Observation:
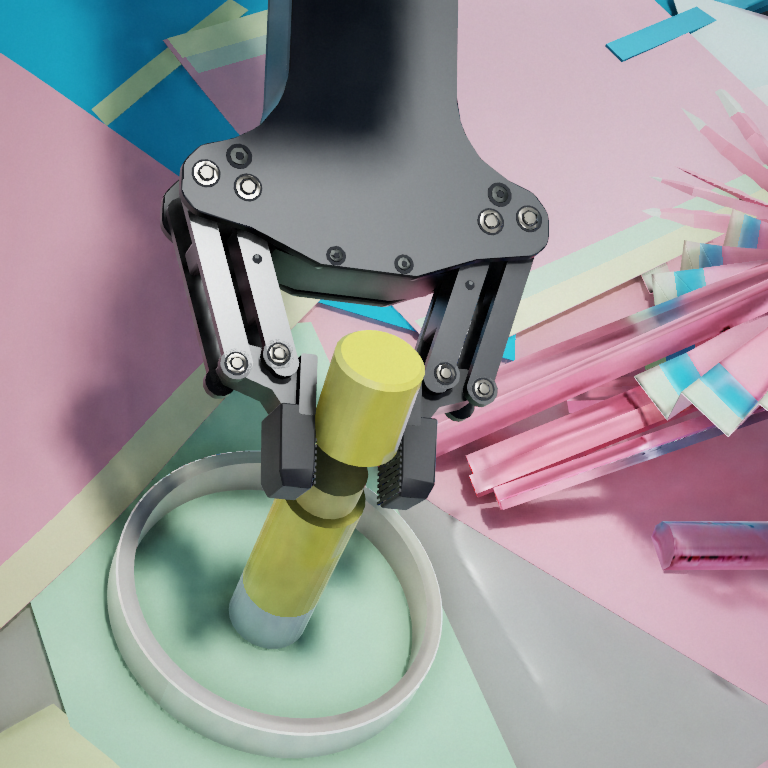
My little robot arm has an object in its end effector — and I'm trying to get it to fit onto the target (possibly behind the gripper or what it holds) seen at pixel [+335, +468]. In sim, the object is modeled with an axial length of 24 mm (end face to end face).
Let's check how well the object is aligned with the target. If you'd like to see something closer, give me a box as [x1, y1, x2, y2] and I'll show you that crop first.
[240, 320, 470, 550]
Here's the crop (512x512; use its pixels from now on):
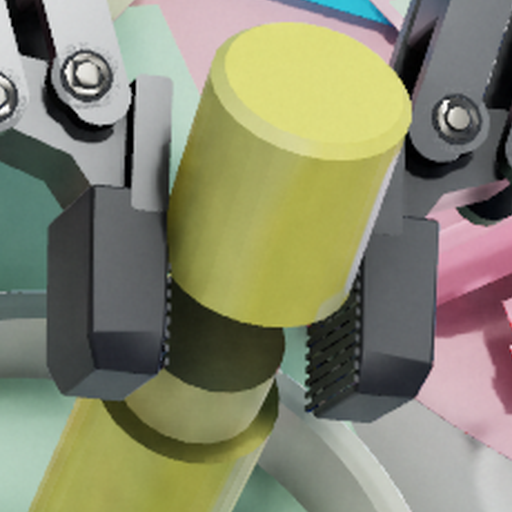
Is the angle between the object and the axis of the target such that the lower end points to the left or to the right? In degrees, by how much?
5° right
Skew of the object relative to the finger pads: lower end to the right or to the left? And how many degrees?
0°
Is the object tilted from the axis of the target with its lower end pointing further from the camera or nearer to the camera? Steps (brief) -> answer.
If it were straight, the object would be seen about 42° from end-on
It's seen about 50° from end-on
Its tail end leans 50 - 42 = 8° further from the camera, so its lower end points nearer to the camera
=> nearer
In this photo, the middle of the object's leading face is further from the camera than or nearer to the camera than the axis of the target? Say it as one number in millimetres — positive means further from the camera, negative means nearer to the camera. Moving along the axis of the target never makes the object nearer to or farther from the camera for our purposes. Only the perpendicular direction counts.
-2.0
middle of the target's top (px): (212, 330)
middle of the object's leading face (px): (255, 257)
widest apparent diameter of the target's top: 153 px
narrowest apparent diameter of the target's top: 115 px
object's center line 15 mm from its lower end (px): (292, 149)
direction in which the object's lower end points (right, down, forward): [-0.25, 0.75, 0.62]
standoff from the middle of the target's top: 15.7 mm
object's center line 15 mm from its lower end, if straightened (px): (297, 167)
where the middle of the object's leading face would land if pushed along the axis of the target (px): (213, 347)
